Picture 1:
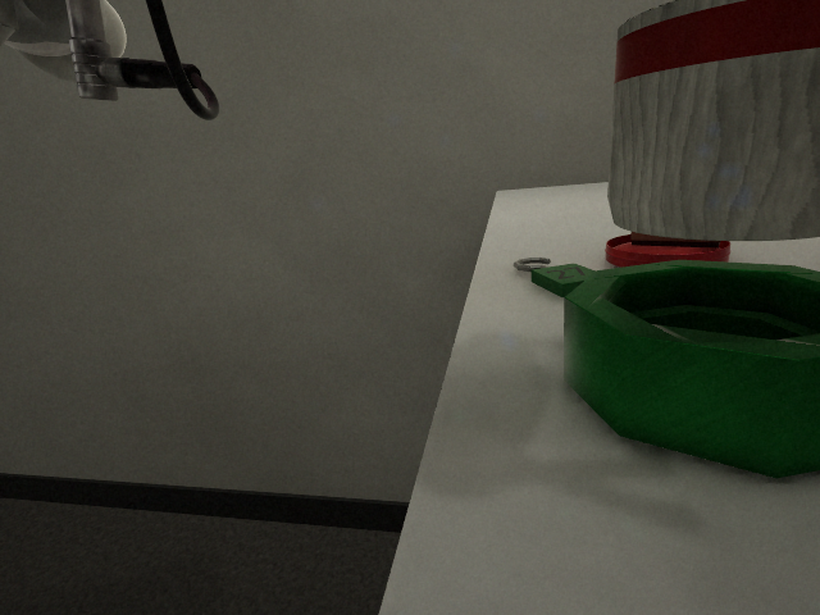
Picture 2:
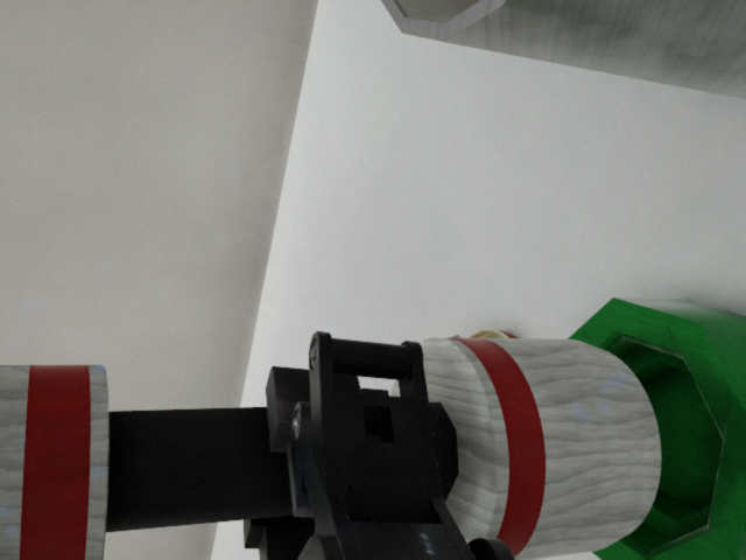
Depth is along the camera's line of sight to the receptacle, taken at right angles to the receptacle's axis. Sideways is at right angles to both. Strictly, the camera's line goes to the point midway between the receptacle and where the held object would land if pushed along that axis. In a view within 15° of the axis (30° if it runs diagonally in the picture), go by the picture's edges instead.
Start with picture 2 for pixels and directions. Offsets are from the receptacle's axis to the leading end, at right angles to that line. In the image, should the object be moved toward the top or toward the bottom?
Bottom
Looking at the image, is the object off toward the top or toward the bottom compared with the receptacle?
It's off toward the top of the image.
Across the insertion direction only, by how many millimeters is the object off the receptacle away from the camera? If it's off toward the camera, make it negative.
-8.5 mm
